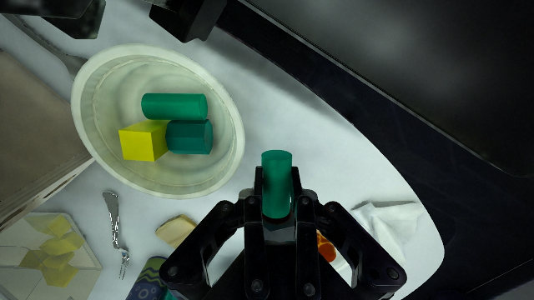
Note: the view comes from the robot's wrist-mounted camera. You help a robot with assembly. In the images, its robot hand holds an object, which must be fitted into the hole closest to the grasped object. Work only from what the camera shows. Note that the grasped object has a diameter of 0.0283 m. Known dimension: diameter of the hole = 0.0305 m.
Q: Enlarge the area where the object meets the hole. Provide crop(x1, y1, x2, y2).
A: crop(210, 120, 340, 250)
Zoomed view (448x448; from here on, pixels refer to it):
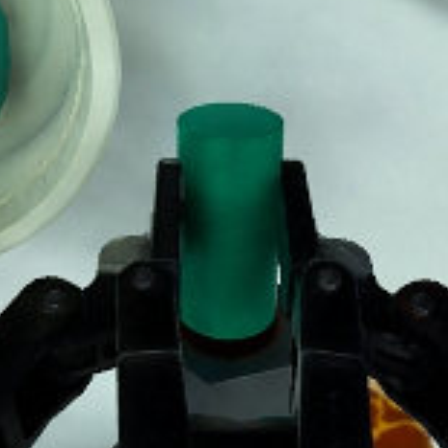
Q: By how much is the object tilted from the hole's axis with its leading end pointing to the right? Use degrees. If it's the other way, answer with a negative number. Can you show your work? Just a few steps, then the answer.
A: Leading end at (226, 309)
50 mm back along its center line: (229, 152)
If it were straight, that would be at (233, 167)
The difference has a component of 4.3 px to the left
At about 3.82 px/mm, that's 4.3 / 3.82 = 1.1 mm
Its rear end leans asin(1.1 / 50) = 1° that way, so its leading end points to the right
So: 1
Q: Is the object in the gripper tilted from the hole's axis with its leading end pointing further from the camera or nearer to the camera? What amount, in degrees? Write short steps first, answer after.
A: If it were straight, the object would be seen about 45° from end-on
It's seen about 54° from end-on
Its rear end leans 54 - 45 = 9° further from the camera, so its leading end points nearer to the camera
So: nearer, 9°
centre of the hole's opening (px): (227, 316)
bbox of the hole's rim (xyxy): [175, 280, 279, 357]
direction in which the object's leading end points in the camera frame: [0.00, 0.94, 0.33]
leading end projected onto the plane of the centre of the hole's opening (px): (226, 318)
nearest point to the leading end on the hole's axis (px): (227, 307)
